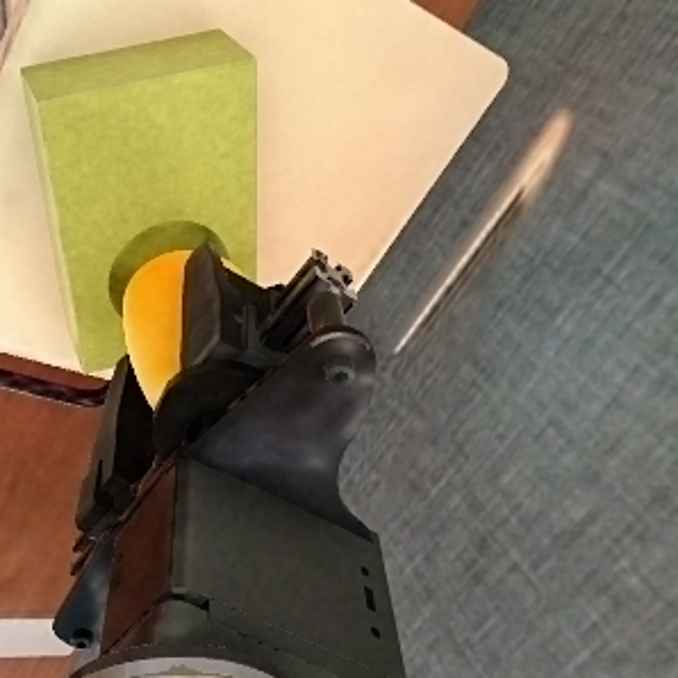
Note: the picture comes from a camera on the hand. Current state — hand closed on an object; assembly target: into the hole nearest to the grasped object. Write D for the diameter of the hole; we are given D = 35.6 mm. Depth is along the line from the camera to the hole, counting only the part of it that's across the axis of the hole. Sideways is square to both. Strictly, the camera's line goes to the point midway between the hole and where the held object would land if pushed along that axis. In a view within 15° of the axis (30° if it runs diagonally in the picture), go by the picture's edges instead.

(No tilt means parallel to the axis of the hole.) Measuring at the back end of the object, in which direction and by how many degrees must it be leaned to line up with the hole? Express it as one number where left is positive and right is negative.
-17°
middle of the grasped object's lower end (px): (188, 305)
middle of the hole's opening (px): (169, 278)
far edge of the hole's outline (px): (194, 320)
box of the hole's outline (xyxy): [108, 220, 229, 330]
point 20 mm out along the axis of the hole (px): (192, 316)
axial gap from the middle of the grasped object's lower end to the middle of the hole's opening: 15 mm
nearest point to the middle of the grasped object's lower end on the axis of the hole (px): (186, 307)
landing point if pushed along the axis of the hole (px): (171, 276)
